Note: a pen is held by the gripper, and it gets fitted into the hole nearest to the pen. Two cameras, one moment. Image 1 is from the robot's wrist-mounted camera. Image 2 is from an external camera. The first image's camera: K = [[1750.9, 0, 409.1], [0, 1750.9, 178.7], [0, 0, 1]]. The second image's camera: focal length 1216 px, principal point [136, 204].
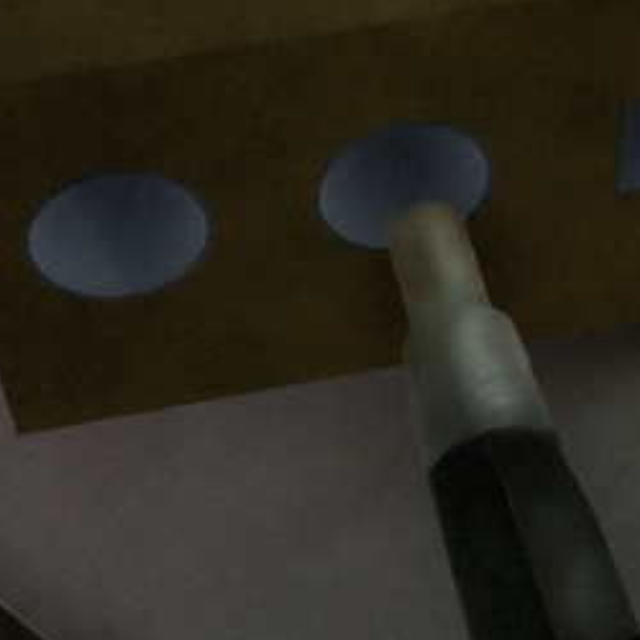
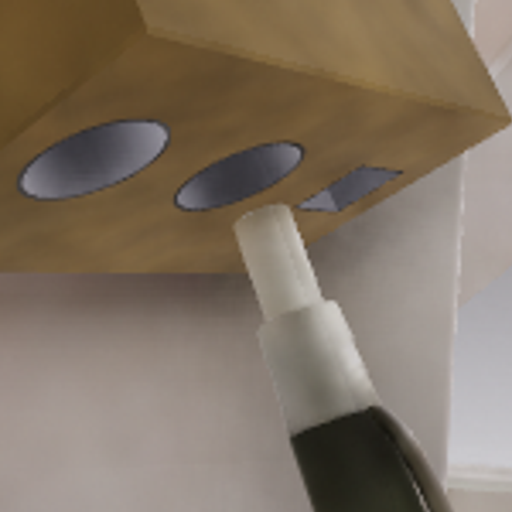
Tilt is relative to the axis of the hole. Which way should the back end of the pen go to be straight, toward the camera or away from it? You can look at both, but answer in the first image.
Toward the camera, by 4°.
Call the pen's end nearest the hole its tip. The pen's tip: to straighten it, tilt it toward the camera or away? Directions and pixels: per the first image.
Away, by 4°.
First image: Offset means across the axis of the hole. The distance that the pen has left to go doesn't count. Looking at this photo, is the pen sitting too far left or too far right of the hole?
It's sitting too far right.
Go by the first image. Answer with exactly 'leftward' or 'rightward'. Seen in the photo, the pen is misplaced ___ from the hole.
rightward
